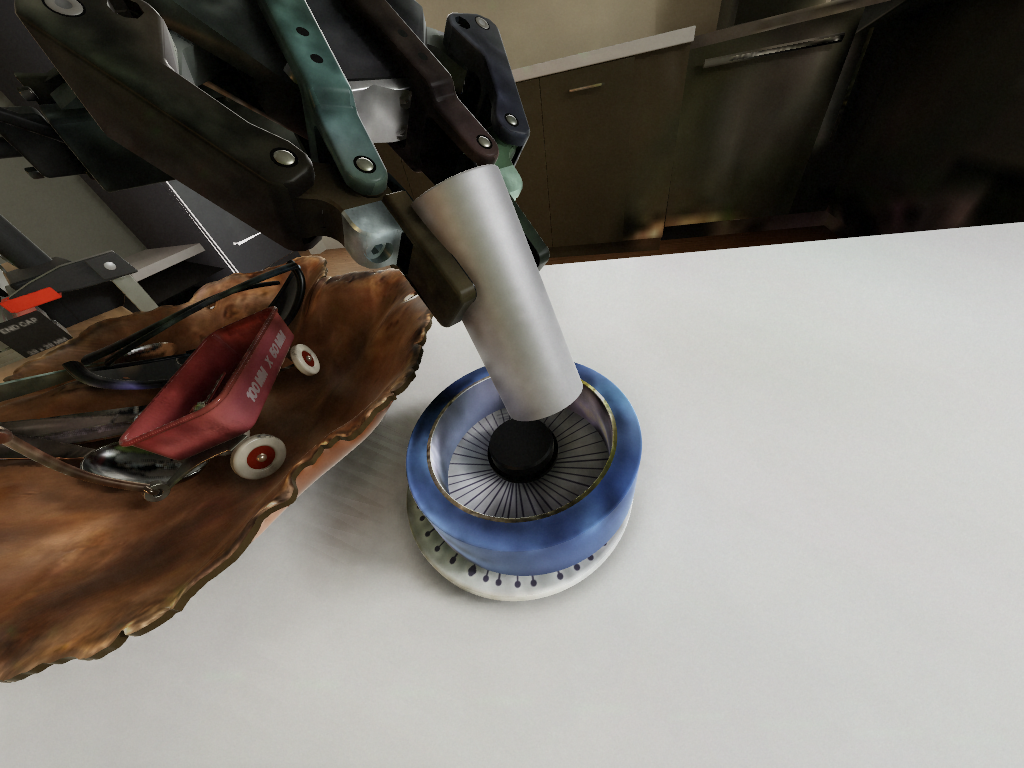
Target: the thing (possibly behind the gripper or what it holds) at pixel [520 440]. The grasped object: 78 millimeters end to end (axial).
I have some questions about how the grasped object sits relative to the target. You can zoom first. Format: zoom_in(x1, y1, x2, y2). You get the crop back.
zoom_in(230, 150, 720, 640)
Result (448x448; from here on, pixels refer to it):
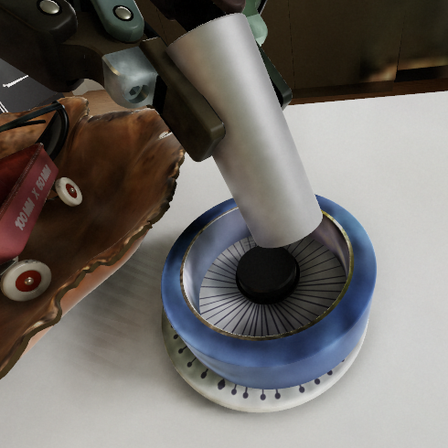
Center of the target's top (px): [265, 265]
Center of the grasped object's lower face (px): [287, 226]
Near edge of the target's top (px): [269, 291]
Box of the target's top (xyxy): [236, 242, 295, 291]
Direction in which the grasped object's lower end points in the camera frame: [0.40, 0.84, 0.35]
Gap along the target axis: 0.0250 m
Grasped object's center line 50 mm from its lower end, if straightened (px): [272, 118]
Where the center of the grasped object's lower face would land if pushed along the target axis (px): [292, 261]
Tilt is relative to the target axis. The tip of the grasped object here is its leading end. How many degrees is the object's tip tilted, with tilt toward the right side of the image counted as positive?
13°
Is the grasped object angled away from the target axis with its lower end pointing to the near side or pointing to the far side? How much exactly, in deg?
Near side, 21°
